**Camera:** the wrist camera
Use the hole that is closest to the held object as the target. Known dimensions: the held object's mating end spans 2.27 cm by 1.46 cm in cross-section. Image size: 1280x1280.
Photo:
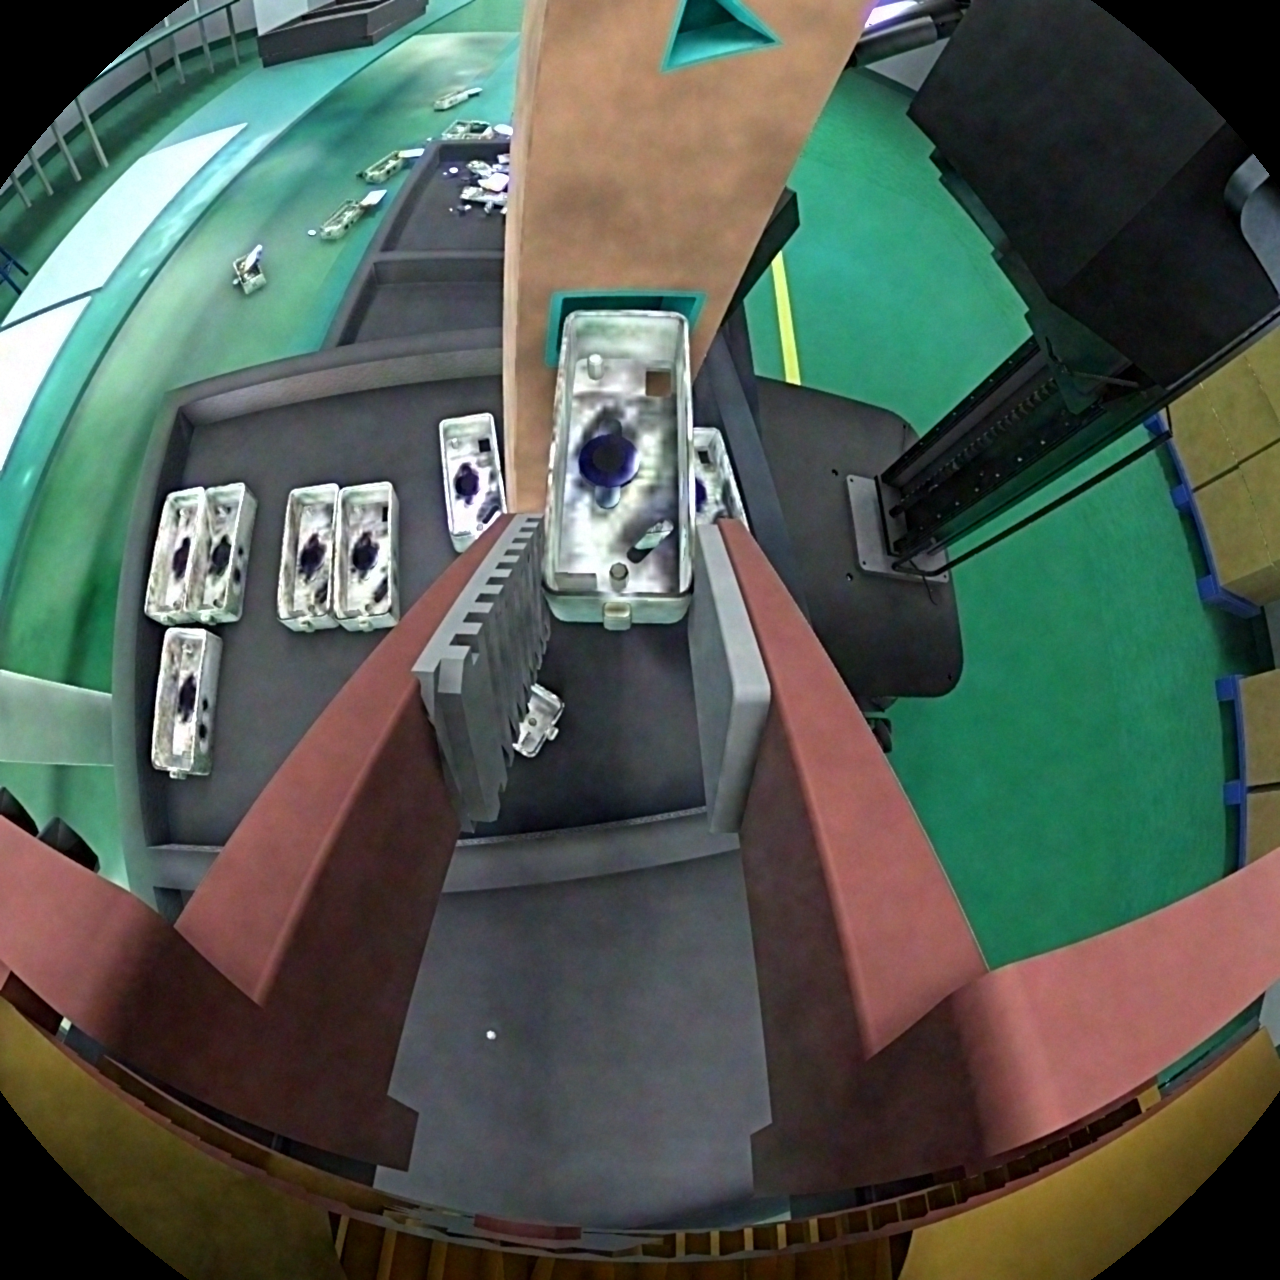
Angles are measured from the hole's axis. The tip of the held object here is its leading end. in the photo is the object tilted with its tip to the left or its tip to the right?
right
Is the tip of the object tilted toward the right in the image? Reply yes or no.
yes
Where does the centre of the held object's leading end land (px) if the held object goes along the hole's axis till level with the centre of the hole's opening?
[625, 326]
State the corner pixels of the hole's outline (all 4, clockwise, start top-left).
[562, 297], [696, 297], [673, 357], [554, 362]
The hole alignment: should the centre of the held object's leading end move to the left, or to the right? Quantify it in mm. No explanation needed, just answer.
0.5 mm left
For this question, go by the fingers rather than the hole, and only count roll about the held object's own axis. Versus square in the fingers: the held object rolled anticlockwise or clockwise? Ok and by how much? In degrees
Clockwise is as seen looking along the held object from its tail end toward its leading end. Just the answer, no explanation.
1° clockwise
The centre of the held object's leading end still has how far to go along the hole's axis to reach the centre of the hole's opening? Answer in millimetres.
1.4 mm
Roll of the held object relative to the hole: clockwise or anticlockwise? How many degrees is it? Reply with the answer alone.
10° anticlockwise
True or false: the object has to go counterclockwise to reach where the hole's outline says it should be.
False.
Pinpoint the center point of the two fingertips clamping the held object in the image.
[618, 576]
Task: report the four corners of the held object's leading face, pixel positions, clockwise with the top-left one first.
[573, 305], [680, 307], [674, 356], [578, 354]
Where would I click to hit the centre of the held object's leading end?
[626, 331]
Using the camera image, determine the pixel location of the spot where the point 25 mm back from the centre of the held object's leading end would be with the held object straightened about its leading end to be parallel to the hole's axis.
[658, 428]
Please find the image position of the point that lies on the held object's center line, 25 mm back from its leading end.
[623, 431]
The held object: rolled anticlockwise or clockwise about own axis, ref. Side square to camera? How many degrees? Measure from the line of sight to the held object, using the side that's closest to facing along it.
1° anticlockwise
